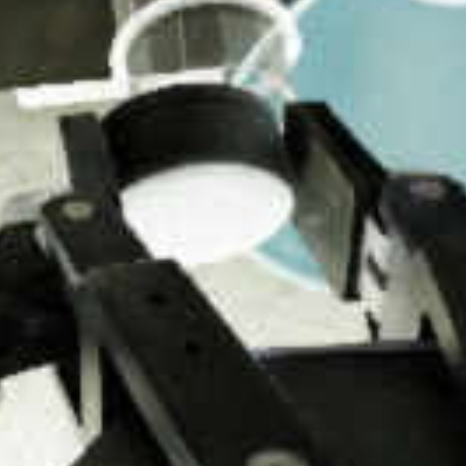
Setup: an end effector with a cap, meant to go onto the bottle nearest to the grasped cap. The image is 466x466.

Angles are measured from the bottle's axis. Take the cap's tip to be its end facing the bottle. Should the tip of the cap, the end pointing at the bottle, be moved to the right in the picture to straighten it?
Yes
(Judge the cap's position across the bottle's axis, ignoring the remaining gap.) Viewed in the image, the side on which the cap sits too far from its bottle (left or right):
Left
